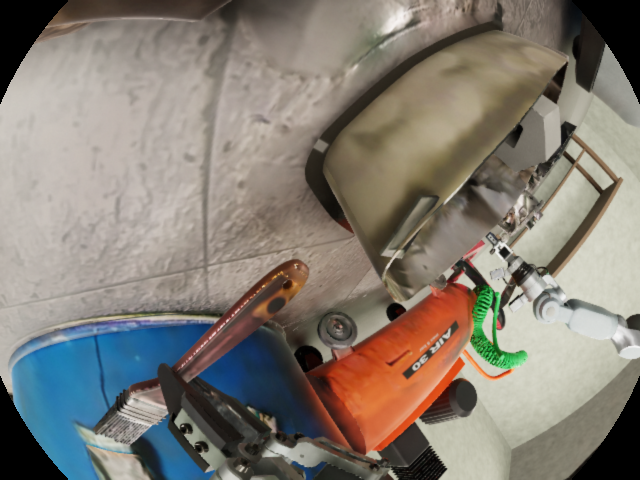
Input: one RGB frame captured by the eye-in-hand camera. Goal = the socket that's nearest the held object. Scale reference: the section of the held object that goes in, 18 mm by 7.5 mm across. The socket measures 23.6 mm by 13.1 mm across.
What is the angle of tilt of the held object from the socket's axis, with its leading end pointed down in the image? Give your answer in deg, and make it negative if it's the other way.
-10.8
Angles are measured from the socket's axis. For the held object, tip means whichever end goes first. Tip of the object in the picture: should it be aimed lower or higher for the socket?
lower
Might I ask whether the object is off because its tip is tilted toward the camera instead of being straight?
No
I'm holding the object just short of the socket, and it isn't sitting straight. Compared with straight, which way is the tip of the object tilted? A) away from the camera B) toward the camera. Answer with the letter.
A
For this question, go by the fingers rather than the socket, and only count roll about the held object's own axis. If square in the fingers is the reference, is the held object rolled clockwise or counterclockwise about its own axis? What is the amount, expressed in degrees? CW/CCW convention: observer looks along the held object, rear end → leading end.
Counterclockwise, 14.3 deg
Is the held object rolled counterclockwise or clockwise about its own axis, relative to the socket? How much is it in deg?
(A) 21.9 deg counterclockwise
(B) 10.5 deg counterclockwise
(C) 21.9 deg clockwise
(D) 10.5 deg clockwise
A
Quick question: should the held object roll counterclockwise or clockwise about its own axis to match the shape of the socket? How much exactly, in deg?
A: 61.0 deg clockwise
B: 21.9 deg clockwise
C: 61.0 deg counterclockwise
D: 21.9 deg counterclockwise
B
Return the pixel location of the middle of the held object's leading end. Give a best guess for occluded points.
[305, 264]
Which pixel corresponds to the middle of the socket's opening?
[512, 133]
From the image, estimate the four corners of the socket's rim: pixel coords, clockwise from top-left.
[511, 118], [523, 127], [514, 149], [502, 140]
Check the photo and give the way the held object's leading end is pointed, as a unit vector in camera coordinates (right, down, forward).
[0.73, -0.65, 0.20]
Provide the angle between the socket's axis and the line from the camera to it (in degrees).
30.9 deg
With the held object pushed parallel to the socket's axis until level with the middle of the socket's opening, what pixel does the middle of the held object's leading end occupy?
[512, 133]
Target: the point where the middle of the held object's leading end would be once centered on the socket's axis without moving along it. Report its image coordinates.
[305, 264]
